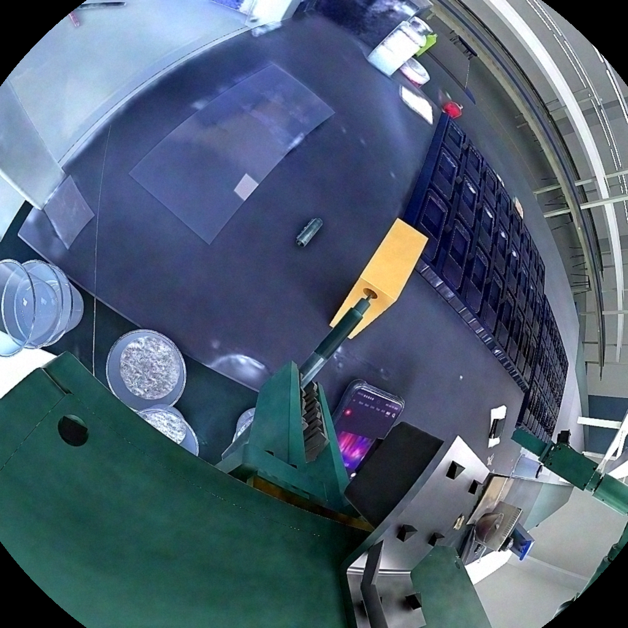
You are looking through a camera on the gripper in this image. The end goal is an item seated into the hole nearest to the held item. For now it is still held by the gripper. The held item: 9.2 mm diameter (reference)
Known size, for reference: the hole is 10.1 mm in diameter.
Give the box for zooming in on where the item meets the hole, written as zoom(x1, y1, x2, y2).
zoom(330, 250, 430, 350)
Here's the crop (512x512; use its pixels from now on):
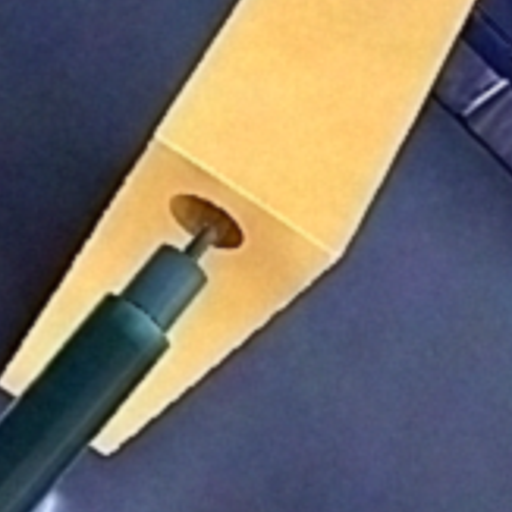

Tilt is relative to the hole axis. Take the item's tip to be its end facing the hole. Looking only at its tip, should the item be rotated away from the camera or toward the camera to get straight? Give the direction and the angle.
Away from the camera, 7°

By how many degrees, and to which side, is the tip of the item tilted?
7° to the right

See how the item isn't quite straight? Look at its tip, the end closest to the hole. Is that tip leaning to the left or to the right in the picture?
Right

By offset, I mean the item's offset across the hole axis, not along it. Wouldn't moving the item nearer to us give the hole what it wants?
No

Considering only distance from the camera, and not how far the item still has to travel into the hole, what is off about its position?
It is too close to the camera

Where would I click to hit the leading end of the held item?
[213, 227]

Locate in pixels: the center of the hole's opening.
[206, 222]

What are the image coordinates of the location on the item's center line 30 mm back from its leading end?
[42, 434]

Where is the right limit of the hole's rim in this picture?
[242, 244]

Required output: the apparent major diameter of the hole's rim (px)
85 px

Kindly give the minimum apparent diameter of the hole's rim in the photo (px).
39 px

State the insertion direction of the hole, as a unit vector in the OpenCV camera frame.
[0.54, -0.79, 0.29]

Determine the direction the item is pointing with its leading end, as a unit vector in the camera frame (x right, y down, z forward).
[0.65, -0.74, 0.16]

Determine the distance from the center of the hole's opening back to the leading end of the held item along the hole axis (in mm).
5.1 mm

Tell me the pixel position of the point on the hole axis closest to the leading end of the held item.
[185, 255]

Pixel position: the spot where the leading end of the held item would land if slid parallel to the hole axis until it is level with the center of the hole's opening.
[234, 192]
